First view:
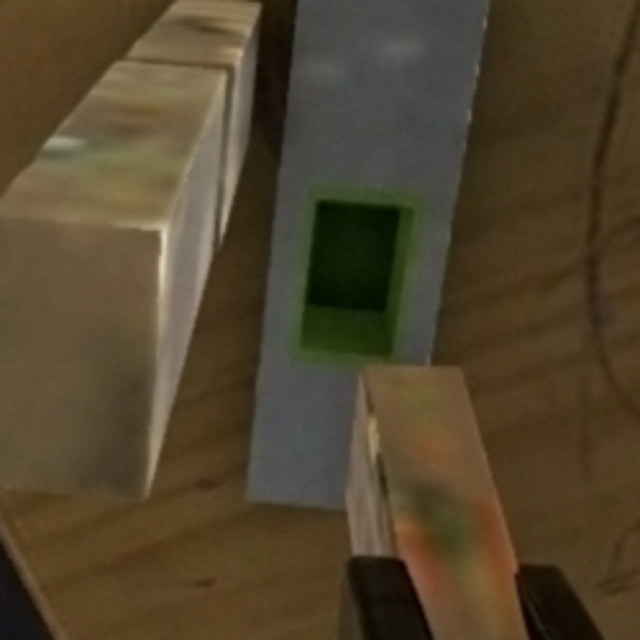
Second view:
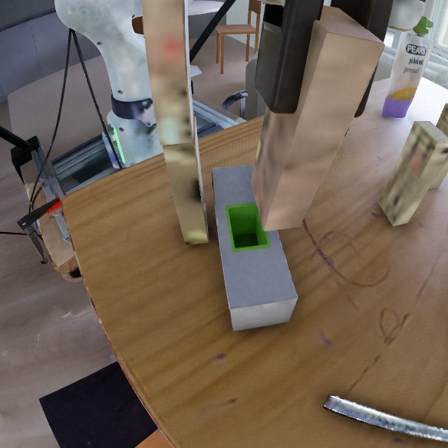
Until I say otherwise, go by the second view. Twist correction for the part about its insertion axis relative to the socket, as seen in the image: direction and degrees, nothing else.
clockwise 2.3°

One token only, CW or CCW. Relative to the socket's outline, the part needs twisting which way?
CW

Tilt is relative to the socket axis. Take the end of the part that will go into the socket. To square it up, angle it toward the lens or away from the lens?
Toward the lens

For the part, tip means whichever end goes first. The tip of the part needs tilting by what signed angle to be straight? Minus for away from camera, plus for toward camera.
+7.5°

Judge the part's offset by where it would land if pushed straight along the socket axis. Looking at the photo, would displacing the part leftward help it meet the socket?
Yes

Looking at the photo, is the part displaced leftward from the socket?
No

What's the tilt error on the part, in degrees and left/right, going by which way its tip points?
6.0° left

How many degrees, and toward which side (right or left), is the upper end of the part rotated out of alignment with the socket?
6.0° to the right

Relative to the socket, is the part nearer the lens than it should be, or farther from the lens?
Nearer

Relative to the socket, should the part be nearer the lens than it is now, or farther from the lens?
Farther

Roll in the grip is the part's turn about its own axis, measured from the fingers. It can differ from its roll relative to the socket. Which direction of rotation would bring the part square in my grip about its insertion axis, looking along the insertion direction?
Clockwise
